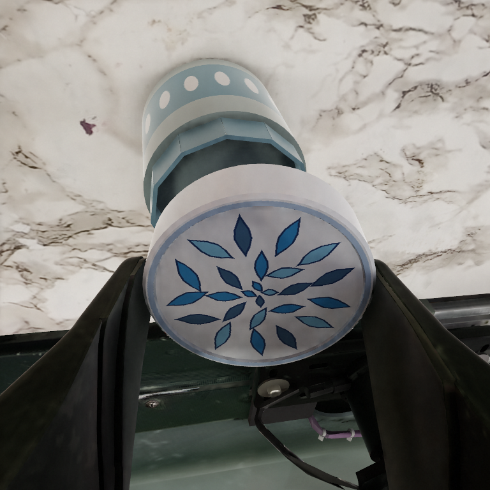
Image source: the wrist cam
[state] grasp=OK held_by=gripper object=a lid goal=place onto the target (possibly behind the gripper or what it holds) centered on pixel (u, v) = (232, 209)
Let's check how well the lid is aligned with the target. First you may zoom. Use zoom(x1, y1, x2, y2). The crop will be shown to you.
zoom(60, 90, 360, 390)
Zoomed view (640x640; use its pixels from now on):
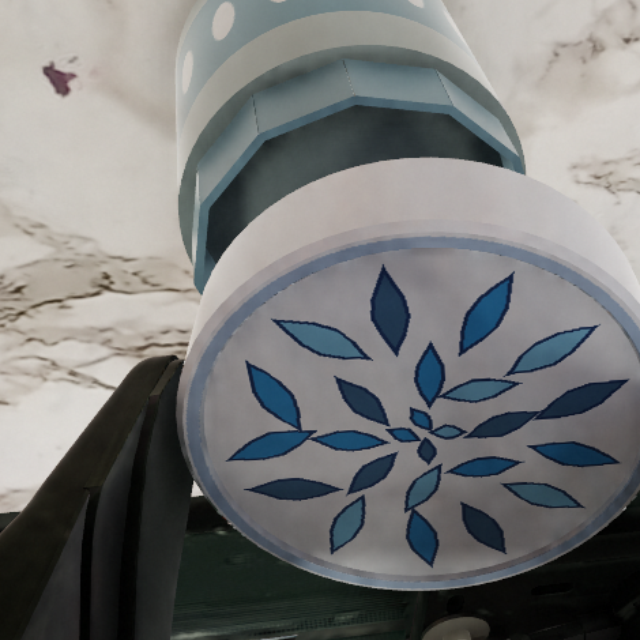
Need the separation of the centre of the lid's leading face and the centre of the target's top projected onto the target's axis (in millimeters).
26 mm
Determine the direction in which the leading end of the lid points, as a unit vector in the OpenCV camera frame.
[-0.02, -0.60, 0.80]
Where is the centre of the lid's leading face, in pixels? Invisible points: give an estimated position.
[420, 361]
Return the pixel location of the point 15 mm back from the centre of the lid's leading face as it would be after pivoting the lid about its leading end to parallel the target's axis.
[444, 439]
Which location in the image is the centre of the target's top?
[368, 256]
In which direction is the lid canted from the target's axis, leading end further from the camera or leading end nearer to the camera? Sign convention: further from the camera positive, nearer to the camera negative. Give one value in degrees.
+7
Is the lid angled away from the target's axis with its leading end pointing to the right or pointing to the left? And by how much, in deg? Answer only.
Right, 8°
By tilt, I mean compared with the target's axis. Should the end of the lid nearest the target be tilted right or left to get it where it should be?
left
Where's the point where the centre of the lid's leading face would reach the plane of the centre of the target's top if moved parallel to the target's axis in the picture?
[387, 252]
